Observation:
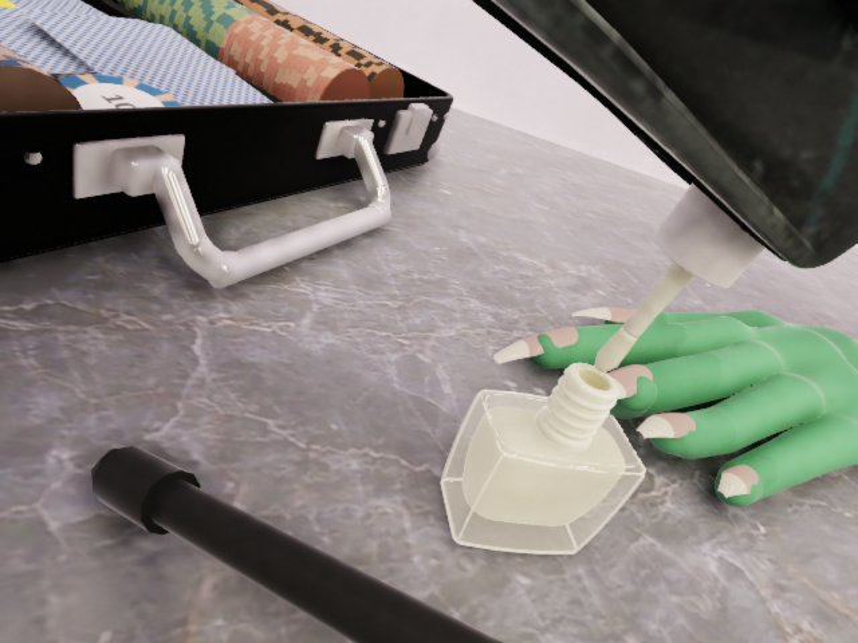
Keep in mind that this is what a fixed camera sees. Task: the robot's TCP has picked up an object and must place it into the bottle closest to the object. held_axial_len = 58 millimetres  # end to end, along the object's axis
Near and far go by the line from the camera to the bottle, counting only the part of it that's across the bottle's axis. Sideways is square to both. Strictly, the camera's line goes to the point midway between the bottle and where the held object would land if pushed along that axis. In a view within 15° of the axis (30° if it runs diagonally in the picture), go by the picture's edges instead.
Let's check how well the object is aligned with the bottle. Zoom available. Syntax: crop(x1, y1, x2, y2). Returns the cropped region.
crop(510, 180, 730, 400)
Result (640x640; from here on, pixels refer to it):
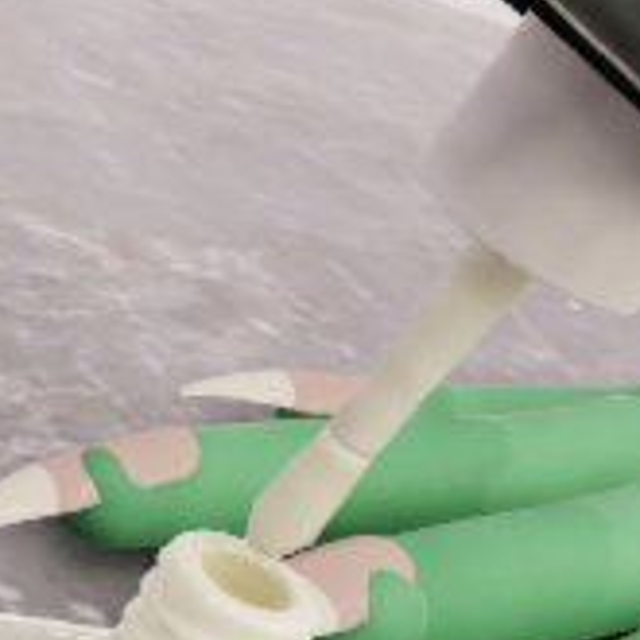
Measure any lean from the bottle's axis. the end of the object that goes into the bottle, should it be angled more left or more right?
right
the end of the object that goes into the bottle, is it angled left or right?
left
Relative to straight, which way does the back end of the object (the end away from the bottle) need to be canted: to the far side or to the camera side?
Camera side
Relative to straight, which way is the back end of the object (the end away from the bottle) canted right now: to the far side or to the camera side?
Far side
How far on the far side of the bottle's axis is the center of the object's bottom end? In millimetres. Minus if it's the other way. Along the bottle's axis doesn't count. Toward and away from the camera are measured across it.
0.4
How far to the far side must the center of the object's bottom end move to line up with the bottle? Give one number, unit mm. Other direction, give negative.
-0.4
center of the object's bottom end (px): (260, 548)
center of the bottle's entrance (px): (246, 578)
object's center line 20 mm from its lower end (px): (447, 325)
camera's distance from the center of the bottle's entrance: 11.7 cm
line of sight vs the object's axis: 65°
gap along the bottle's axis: 2.3 mm
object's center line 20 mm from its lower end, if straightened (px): (421, 315)
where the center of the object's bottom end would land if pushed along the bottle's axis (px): (243, 573)
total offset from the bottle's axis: 0.5 mm
